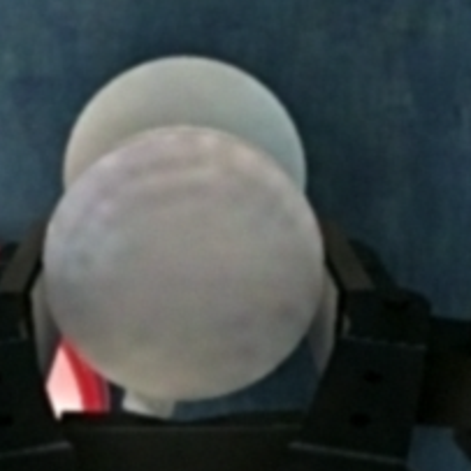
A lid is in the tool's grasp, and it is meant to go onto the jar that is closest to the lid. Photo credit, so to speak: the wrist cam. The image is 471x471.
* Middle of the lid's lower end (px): (183, 259)
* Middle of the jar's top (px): (184, 179)
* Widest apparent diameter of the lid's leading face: 264 px
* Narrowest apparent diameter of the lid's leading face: 253 px
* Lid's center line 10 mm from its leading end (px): (183, 273)
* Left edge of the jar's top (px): (62, 178)
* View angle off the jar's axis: 10 degrees
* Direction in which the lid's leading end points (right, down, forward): [0.05, -0.12, 0.99]
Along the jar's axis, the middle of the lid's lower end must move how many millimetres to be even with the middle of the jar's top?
Hard to tell when looking along the axis: probably 0 to 10 mm. A look from the side would settle it.
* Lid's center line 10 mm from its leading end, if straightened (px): (183, 273)
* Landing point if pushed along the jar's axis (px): (183, 252)
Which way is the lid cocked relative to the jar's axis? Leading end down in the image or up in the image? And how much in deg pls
0 degrees
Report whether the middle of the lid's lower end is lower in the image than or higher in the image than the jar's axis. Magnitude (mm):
15 mm lower
